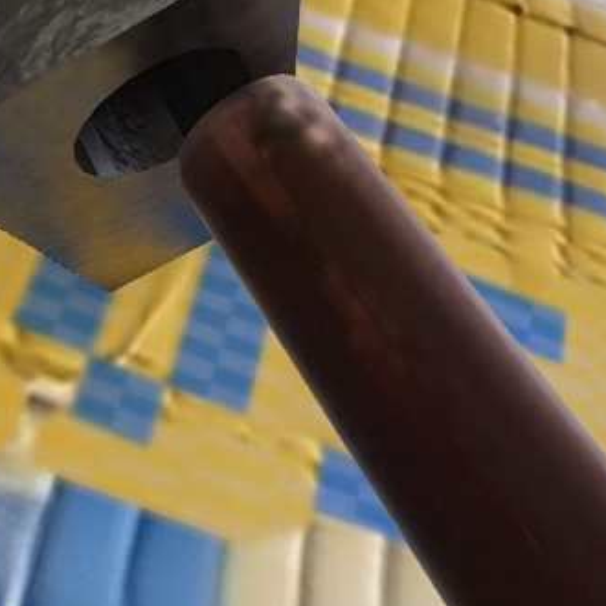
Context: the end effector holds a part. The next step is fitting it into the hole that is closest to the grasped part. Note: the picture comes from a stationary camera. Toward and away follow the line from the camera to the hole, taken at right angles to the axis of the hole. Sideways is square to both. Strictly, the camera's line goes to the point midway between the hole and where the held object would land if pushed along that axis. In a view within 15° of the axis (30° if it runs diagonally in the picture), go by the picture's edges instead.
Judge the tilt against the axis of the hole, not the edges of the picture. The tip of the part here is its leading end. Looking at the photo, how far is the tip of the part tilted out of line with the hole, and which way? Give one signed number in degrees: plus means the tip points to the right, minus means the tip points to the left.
-4°
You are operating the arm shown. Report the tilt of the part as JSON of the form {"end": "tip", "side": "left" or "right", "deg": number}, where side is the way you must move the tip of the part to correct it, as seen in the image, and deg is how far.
{"end": "tip", "side": "right", "deg": 4}
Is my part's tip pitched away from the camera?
Yes.
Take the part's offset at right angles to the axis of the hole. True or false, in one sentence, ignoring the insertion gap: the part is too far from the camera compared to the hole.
True, it is too far from the camera.
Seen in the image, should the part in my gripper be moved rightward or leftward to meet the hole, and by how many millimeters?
Leftward, 8 mm
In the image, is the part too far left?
No
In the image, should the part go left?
Yes
